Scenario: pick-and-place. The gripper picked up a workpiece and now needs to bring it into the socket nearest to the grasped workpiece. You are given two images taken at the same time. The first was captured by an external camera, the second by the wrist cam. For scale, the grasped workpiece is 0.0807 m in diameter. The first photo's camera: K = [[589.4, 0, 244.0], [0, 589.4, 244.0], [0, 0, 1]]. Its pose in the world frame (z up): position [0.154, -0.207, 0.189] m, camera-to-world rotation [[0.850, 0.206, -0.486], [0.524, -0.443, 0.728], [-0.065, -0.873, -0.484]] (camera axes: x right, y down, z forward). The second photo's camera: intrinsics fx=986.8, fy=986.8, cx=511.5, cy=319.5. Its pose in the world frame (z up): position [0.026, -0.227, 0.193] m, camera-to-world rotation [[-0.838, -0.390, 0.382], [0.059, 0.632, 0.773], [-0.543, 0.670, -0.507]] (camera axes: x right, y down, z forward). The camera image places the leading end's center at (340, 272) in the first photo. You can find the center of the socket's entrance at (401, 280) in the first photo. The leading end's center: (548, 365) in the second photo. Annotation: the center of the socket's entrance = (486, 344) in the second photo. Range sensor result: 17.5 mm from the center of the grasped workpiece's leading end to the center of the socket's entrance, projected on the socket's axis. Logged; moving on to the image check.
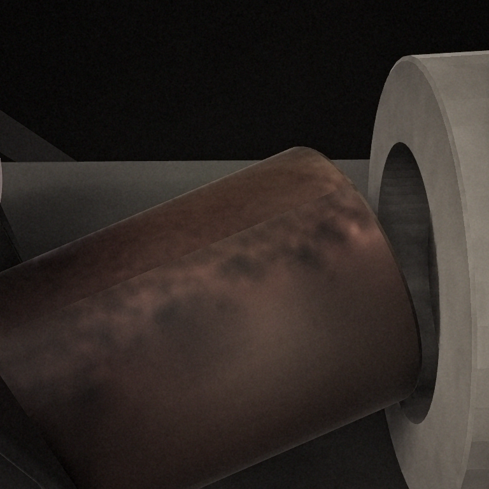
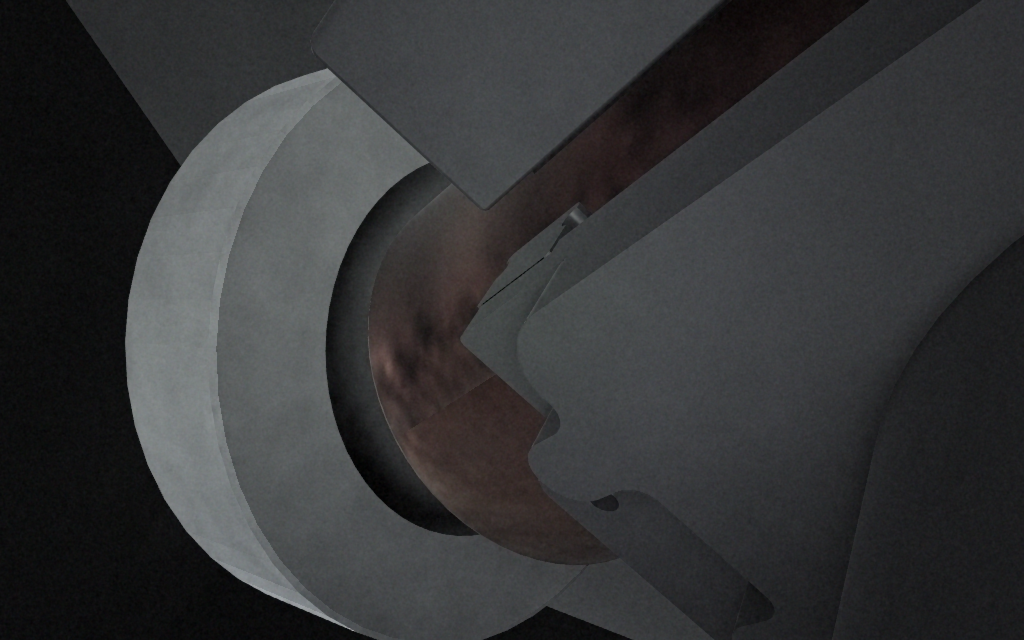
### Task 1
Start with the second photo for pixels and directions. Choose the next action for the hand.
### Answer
Tilt the workpiece's tail end 22° down in the image and 11° away from the camera, pivoting on its leading end. Move the workpiece 3.5 mm up in the image and 1.3 mm towards the camera. Then slide it straight in.
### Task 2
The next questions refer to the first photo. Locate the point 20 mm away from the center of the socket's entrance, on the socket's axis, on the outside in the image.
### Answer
(333, 283)
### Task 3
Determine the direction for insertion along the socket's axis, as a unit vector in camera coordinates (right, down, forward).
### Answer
[1.00, -0.05, -0.05]
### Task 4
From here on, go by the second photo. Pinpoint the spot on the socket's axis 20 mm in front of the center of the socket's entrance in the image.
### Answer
(554, 348)
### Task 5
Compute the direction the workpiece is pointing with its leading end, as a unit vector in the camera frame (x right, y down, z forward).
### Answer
[-0.53, 0.38, 0.76]
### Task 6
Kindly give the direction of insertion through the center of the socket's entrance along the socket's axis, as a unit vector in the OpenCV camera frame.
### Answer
[-0.69, -0.02, 0.72]
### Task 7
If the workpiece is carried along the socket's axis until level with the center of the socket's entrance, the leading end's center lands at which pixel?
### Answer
(490, 361)
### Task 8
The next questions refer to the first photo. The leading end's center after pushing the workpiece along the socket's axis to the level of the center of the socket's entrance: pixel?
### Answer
(399, 270)
